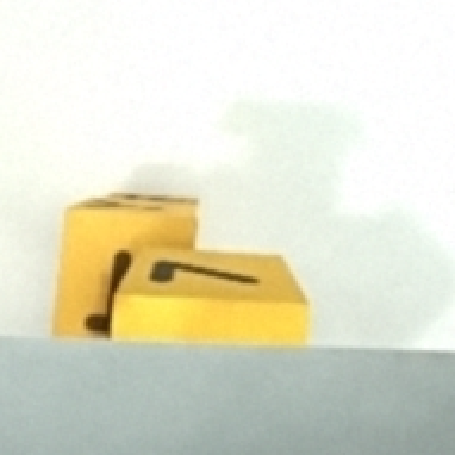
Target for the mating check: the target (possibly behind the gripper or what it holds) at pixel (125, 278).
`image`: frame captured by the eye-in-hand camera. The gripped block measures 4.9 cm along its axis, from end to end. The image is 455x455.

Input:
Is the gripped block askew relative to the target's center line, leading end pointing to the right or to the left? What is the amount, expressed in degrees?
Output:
right, 1°
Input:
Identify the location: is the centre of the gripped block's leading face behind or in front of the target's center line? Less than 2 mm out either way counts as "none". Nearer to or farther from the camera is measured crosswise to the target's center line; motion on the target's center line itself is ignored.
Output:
behind
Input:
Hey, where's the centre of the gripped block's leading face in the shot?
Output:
[207, 321]
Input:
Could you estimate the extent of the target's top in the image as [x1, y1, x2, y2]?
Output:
[50, 207, 197, 349]
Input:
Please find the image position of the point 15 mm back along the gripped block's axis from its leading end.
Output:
[206, 339]
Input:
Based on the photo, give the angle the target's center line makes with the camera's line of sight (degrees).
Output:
16°
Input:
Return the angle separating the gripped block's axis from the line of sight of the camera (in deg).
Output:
21°
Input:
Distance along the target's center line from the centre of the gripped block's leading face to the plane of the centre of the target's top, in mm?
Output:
Can't tell exactly from this far: probably 11 to 32 mm. A closer look would settle it.
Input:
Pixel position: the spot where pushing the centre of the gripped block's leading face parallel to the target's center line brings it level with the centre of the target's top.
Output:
[206, 305]
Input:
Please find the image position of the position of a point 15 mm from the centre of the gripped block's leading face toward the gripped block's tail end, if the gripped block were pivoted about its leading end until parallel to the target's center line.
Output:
[207, 337]
